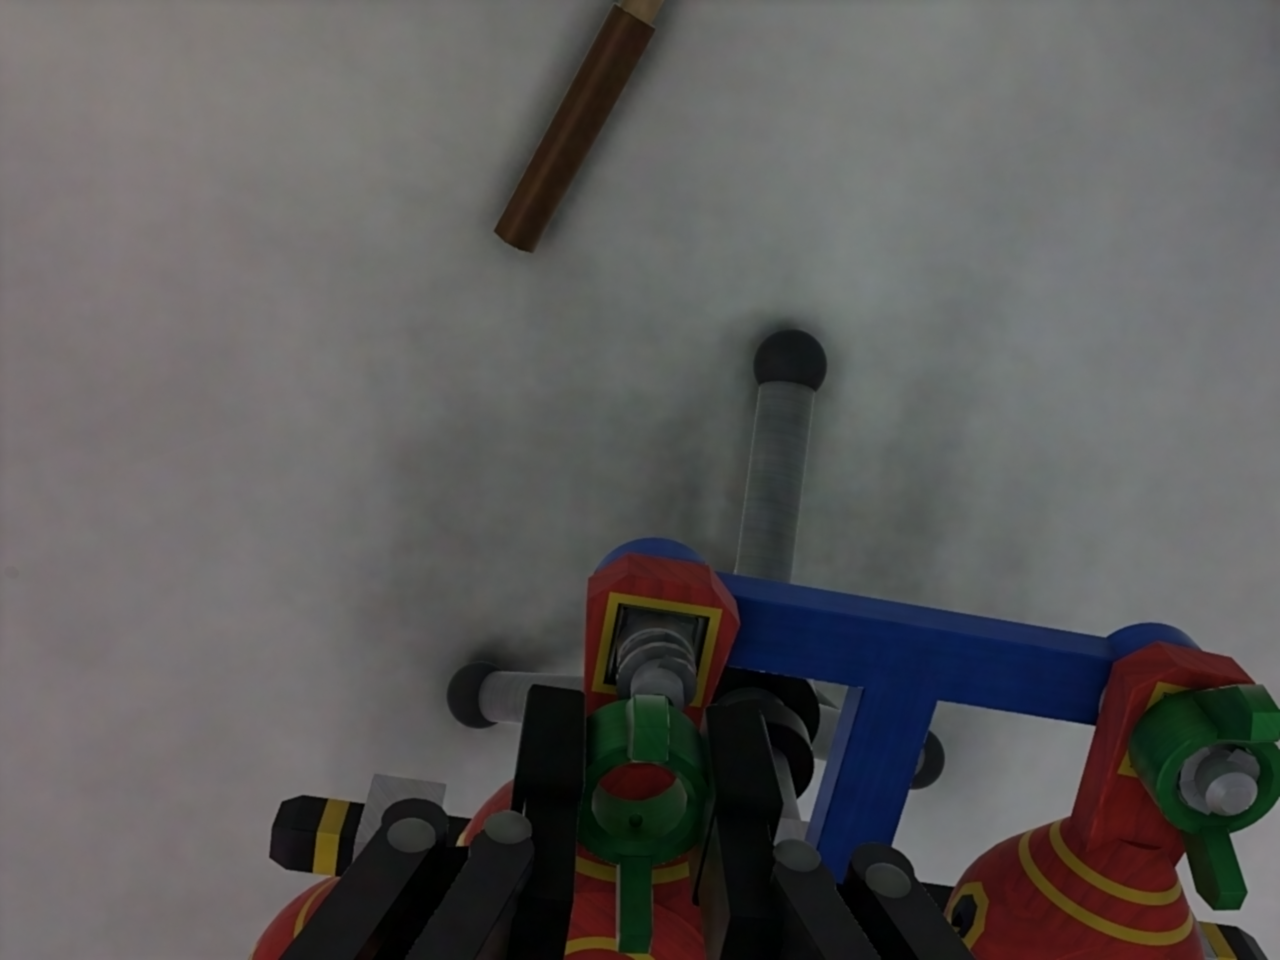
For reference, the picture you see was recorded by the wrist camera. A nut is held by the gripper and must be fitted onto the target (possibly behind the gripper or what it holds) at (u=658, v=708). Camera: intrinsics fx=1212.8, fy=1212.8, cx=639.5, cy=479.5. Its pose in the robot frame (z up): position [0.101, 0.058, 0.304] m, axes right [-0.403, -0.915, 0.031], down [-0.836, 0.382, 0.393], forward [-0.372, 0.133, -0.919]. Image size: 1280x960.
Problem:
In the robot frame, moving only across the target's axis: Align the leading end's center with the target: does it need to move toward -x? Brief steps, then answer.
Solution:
Move to the right ≈ 3.2 mm, along [-0.35, -0.94, 0.00]
Move away from the viewer ≈ -4.9 mm, along [-0.94, 0.35, 0.00]
x: 3.2 × -0.35 + -4.9 × -0.94 = 3.5 mm
=> no
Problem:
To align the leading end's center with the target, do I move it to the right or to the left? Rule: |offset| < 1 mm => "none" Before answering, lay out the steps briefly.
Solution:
Leading end at [636, 756], target at [658, 708]
Gap along the axis ≈ 3.4 mm
Pushed straight on, it lands at [635, 741]
Its miss has a component of 24.6 px to the left
Scale that way ≈ 7.6 px/mm
Offset = 24.6 / 7.6 = 3.2 mm
=> right
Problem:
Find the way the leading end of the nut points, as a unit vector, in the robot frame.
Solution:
[-0.03, 0.03, -1.00]
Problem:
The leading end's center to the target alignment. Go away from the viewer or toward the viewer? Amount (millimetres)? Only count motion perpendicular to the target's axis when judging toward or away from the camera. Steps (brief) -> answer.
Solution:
Leading end at [636, 756], target at [658, 708]
Gap along the axis ≈ 3.4 mm
Pushed straight on, it lands at [635, 741]
Its miss has a component of 31.3 px away from the viewer
Scale that way ≈ 6.38 px/mm
Offset = 31.3 / 6.38 = 4.9 mm
=> 4.9 mm toward
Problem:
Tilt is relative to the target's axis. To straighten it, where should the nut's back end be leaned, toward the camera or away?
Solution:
It should be leaned away from the camera.
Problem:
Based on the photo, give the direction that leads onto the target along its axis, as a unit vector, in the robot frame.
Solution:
[0.00, 0.00, -1.00]
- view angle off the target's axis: 34°
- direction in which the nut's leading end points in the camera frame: [-0.04, -0.36, 0.93]
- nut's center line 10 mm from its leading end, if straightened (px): [638, 806]
